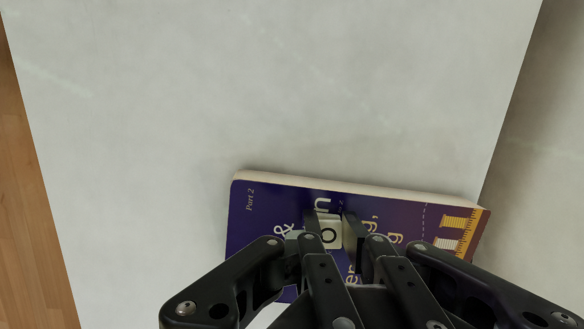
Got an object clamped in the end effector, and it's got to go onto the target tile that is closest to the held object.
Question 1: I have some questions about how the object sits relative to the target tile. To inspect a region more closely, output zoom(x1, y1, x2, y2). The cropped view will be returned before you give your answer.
zoom(280, 170, 380, 270)
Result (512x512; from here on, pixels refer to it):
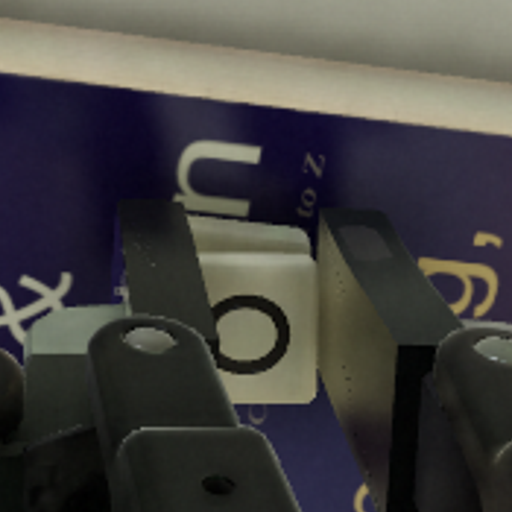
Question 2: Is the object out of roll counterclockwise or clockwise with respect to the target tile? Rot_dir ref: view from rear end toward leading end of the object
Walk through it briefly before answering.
Across its leading end, its midline runs from x=168, y=322 to x=312, y=322
Matched to the target tile, that would run from x=169, y=313 to x=311, y=332
So it's rolled about 8° counterclockwise
So: Counterclockwise
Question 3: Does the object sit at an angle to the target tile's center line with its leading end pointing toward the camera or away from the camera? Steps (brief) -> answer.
If it were straight, the object would be seen about 35° from end-on
It's seen about 22° from end-on
Its rear end leans 35 - 22 = 13° toward the camera, so its leading end points away from the camera
So: Away
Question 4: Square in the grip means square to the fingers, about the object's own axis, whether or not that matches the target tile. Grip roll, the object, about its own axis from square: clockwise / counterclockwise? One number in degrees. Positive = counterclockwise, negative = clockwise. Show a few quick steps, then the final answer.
Across its leading end, its midline runs from x=168, y=322 to x=312, y=322
Square in the fingers, that would run from x=168, y=320 to x=312, y=325
So it's rolled about 2° counterclockwise
So: 2
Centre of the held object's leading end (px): x=240, y=322
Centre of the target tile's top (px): x=233, y=297
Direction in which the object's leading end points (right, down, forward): [-0.01, -0.09, 1.00]
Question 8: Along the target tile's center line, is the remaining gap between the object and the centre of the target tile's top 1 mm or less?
No
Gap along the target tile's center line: 6.5 mm
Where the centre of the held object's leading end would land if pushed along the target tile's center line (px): x=232, y=296
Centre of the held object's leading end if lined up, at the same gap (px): x=241, y=324
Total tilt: 13°
